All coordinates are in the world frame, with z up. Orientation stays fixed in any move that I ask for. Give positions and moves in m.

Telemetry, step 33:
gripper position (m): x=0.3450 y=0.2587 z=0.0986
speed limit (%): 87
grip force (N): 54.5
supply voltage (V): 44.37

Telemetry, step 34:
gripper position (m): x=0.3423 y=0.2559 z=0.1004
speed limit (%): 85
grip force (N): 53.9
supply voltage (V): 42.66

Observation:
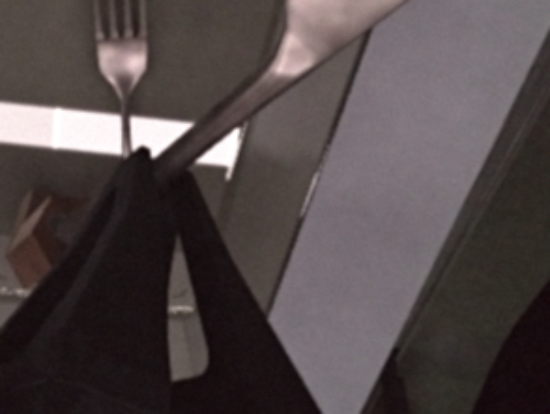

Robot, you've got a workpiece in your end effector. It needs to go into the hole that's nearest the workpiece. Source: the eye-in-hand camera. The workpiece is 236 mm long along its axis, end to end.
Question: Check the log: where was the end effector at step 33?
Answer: x=0.3450 y=0.2587 z=0.0986
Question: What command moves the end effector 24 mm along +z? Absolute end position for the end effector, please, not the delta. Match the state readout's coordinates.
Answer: x=0.3423 y=0.2559 z=0.1244
